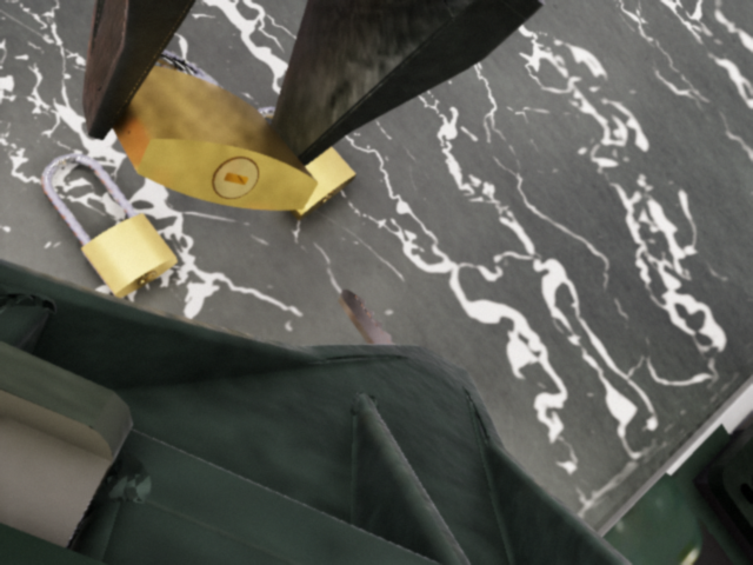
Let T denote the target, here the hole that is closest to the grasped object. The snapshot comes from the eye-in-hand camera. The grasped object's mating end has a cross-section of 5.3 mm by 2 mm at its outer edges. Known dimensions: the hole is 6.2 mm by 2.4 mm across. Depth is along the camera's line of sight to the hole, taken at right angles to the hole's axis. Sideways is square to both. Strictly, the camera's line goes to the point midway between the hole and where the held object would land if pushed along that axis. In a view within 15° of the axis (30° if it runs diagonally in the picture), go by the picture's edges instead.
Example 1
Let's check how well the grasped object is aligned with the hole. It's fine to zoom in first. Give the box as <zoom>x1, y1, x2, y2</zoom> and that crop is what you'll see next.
<zoom>180, 130, 420, 370</zoom>
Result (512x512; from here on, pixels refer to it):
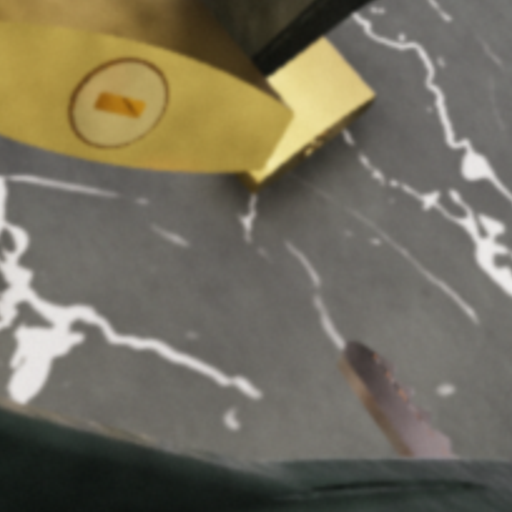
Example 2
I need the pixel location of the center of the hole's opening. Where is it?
(120, 105)
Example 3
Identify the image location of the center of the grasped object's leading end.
(347, 347)
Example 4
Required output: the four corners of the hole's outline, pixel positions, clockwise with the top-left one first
(100, 91), (147, 101), (139, 119), (91, 108)
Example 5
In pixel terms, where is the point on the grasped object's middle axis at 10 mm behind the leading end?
(396, 415)
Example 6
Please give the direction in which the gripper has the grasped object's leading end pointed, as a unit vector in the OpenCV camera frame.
[-0.49, -0.62, 0.61]
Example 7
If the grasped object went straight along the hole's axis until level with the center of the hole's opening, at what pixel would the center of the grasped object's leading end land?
(165, 107)
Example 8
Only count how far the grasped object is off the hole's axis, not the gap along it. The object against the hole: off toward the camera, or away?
away
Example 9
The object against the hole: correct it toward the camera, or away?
toward the camera
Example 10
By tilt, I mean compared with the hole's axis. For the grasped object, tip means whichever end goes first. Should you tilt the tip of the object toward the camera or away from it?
toward
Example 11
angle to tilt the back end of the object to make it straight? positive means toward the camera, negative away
-2°
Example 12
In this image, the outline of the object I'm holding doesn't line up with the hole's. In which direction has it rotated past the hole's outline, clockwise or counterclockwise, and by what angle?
Counterclockwise, 14°.
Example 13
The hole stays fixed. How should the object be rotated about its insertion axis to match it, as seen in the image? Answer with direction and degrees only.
clockwise 14 degrees
